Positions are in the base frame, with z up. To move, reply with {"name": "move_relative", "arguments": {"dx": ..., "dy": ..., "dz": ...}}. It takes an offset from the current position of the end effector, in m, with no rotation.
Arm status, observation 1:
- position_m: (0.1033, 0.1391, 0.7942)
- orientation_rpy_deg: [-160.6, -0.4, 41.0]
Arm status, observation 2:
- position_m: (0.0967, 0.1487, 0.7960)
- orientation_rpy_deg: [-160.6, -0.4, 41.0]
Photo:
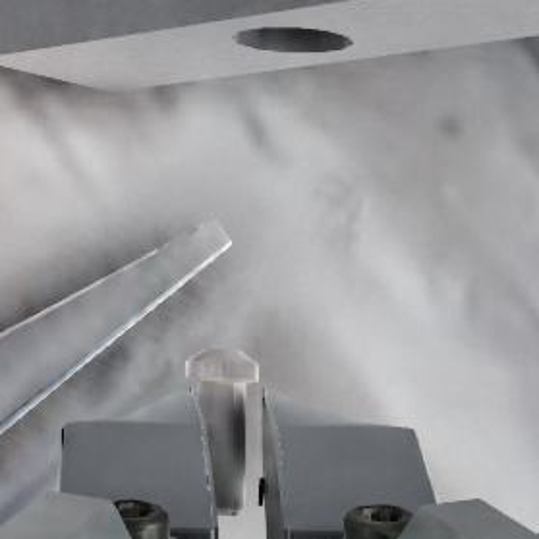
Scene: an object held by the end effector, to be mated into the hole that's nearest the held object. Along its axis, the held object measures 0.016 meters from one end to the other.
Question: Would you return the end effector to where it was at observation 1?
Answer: {"name": "move_relative", "arguments": {"dx": 0.0066, "dy": -0.0096, "dz": -0.0018}}
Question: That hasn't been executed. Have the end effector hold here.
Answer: {"name": "move_relative", "arguments": {"dx": 0.0000, "dy": 0.0000, "dz": 0.0000}}
